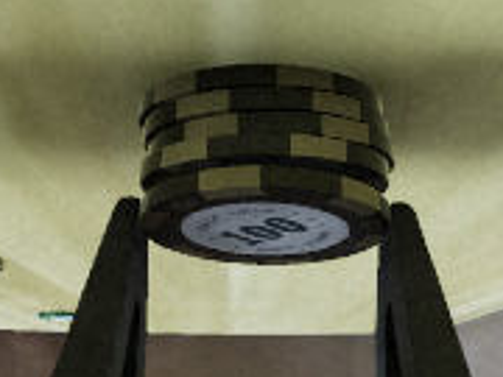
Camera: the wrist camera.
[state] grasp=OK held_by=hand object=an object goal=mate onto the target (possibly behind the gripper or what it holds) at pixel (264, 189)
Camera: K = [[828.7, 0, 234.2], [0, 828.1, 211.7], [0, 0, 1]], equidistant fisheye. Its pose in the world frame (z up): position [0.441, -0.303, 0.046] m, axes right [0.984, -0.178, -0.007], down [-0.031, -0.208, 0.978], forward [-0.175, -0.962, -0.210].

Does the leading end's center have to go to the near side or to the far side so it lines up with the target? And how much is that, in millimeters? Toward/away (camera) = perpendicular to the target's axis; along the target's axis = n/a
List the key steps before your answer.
Leading end at (265, 212), target at (264, 189)
Gap along the axis ≈ 3.7 mm
Pushed straight on, it lands at (265, 190)
Its miss has a component of 0.3 px to the far side
Scale that way ≈ 1.46 px/mm
Offset = 0.3 / 1.46 = 0.2 mm
Final answer: near side, 0.2 mm
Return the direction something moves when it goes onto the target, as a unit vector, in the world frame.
[0.00, 0.00, -1.00]
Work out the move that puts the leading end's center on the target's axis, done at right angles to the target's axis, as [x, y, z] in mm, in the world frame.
[0.0, 0.2, 0.0]
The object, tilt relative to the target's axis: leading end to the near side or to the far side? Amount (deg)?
far side, 7 degrees
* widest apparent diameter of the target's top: 248 px
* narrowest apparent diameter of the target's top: 60 px
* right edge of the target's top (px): (389, 189)
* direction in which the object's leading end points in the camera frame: [0.03, -0.94, 0.33]
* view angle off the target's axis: 76 degrees
